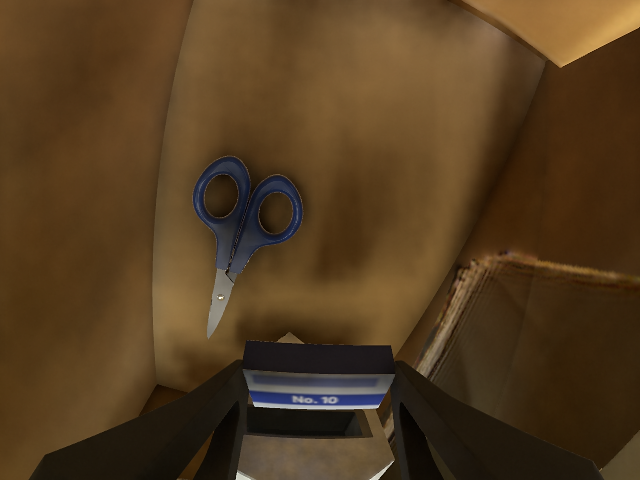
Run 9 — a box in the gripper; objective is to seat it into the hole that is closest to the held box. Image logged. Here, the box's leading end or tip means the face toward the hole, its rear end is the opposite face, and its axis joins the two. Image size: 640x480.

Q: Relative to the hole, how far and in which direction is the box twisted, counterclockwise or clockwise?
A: It's twisted 8° clockwise.
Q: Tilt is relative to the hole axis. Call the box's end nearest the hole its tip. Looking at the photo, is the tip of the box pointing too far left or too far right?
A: It's pointing too far right.
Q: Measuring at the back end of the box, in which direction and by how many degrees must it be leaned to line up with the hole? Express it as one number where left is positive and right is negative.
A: -8°
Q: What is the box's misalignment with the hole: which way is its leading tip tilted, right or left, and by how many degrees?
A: Right, 8 degrees
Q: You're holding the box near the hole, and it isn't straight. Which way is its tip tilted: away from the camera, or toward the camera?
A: away
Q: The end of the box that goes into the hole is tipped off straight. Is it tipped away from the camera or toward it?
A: away
